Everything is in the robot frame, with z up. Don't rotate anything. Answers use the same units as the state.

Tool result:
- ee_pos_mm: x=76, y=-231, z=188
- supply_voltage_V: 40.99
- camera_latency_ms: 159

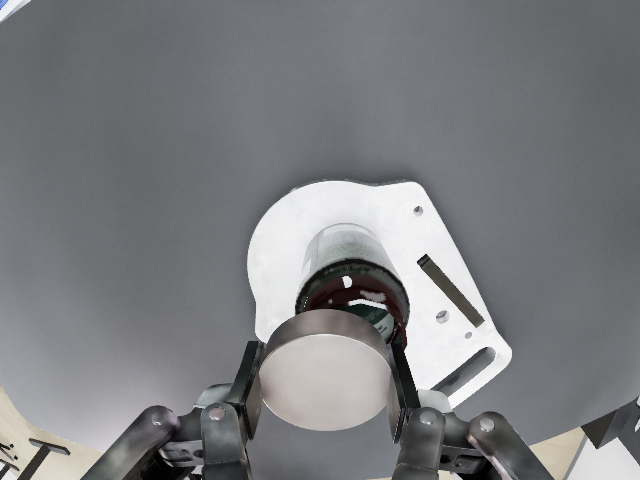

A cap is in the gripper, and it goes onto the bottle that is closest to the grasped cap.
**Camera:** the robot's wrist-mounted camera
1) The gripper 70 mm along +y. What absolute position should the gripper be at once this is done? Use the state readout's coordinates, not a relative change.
x=76, y=-161, z=188
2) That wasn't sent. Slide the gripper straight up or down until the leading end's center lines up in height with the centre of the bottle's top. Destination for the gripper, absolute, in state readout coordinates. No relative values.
x=76, y=-231, z=178
